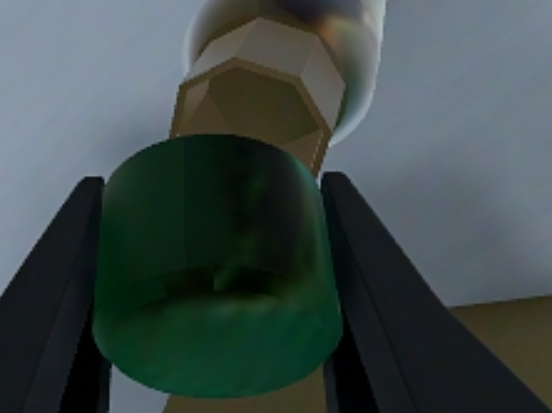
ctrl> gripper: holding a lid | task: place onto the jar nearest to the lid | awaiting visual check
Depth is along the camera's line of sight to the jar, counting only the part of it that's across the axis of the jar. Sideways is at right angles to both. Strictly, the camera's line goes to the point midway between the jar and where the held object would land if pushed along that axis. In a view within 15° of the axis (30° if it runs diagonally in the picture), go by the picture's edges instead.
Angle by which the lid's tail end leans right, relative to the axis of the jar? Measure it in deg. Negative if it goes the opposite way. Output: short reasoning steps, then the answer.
Leading end at (212, 211)
20 mm back along its center line: (215, 331)
If it were straight, that would be at (170, 301)
The difference has a component of 53.6 px right
At about 7.96 px/mm, that's 53.6 / 7.96 = 6.7 mm
Its tail end leans asin(6.7 / 20) = 20° that way, so its leading end points left
Answer: +20

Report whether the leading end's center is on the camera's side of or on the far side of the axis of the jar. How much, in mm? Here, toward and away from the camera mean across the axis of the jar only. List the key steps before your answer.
Leading end at (212, 211), jar at (247, 137)
Gap along the axis ≈ 15.9 mm
Pushed straight on, it lands at (237, 156)
Its miss has a component of 22.2 px away from the camera
Scale that way ≈ 5.31 px/mm
Offset = 22.2 / 5.31 = 4.2 mm
Answer: Far side, 4.2 mm

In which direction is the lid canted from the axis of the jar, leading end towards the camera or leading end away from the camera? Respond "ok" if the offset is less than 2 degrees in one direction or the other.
Towards
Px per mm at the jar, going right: 6.4
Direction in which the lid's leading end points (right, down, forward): [-0.02, -0.80, 0.60]
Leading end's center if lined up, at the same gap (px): (223, 190)
